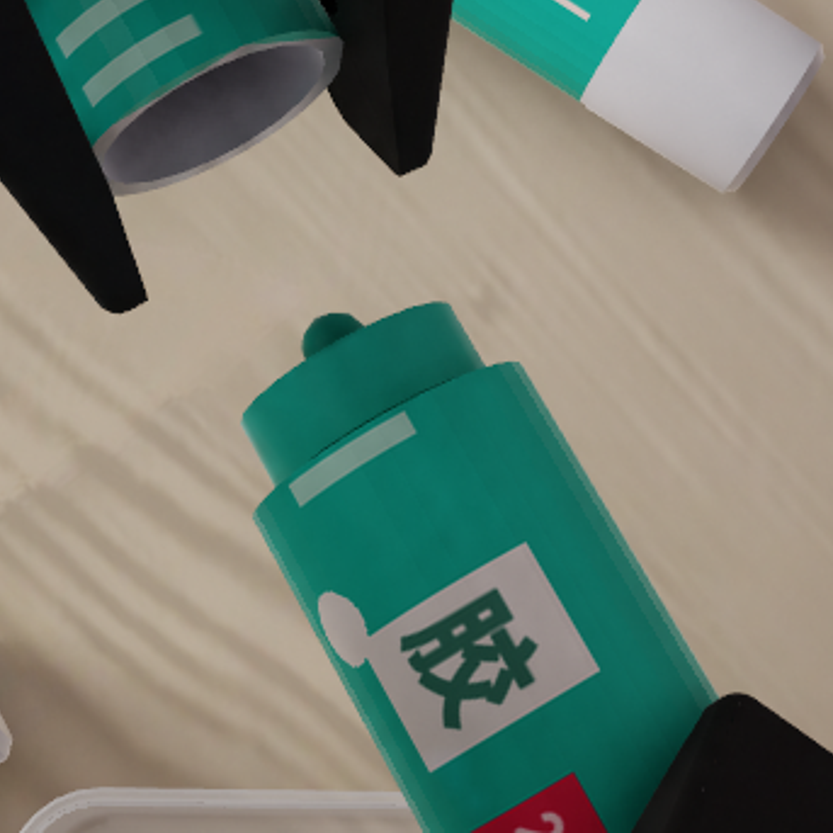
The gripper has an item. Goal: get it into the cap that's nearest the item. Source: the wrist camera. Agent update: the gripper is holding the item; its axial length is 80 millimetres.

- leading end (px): (319, 316)
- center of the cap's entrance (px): (215, 116)
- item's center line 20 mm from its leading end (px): (439, 526)
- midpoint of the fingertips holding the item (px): (665, 804)
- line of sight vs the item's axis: 76°
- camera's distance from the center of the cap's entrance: 16.3 cm
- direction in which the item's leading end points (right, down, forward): [-0.50, -0.83, 0.23]
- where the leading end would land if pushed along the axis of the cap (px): (207, 118)
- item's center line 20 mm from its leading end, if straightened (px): (437, 528)
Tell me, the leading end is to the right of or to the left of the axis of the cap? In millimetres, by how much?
1 mm left
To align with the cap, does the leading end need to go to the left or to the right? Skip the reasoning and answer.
right
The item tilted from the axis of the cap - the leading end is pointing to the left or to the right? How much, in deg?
0°
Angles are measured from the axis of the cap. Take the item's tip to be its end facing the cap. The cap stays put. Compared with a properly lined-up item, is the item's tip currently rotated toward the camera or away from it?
The tip is rotated 2° away from the camera.
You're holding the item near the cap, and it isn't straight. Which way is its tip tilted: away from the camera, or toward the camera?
away
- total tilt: 2°
